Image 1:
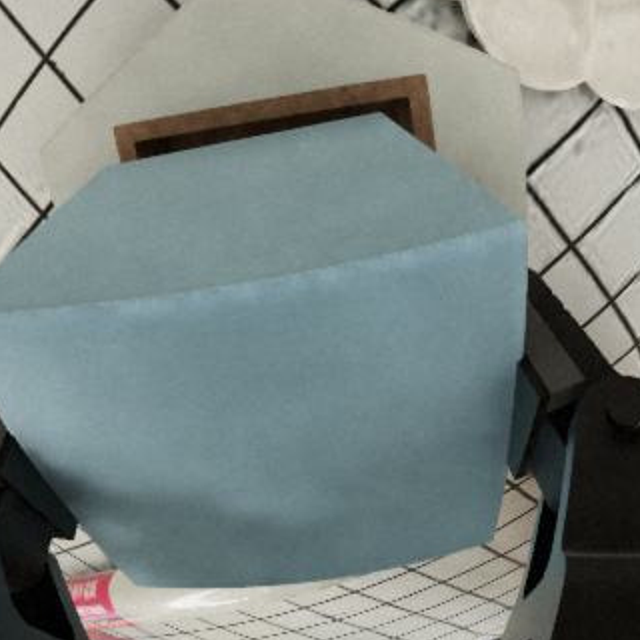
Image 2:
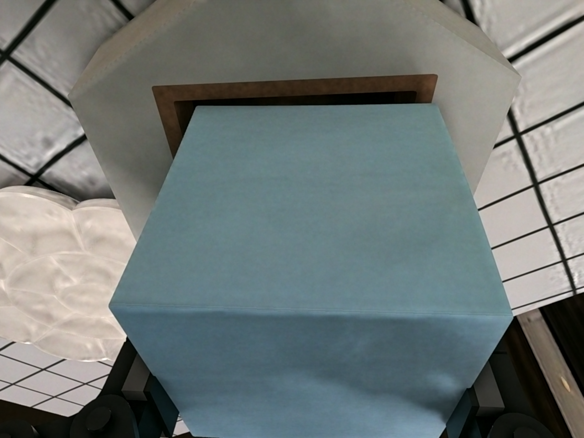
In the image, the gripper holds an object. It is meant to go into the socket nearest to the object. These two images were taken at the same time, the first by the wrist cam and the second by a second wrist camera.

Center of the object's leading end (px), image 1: [268, 266]
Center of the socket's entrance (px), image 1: [290, 250]
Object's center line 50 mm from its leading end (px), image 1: [271, 395]
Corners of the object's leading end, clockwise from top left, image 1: [103, 165], [382, 110], [408, 341], [177, 381]
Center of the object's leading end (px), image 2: [314, 193]
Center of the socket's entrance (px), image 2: [297, 185]
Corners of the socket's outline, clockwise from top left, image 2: [172, 100], [417, 90], [384, 244], [213, 252]
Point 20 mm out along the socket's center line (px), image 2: [299, 225]
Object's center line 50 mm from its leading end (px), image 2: [309, 314]
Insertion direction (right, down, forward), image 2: [-0.03, -0.73, 0.68]
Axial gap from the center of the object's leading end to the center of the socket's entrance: 6 mm
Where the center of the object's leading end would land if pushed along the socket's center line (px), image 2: [313, 182]
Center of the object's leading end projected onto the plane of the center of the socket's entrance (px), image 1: [269, 256]

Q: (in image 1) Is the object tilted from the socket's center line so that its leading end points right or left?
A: Left

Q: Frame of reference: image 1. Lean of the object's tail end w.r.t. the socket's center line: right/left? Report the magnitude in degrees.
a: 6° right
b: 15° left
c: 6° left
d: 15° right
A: a

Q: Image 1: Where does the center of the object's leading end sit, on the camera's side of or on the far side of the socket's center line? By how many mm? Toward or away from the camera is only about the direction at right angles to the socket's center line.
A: Far side, 3 mm

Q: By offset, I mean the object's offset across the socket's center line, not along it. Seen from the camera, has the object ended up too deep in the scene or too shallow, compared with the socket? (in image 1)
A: Too deep

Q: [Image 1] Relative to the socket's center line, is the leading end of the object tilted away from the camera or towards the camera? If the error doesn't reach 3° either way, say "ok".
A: ok
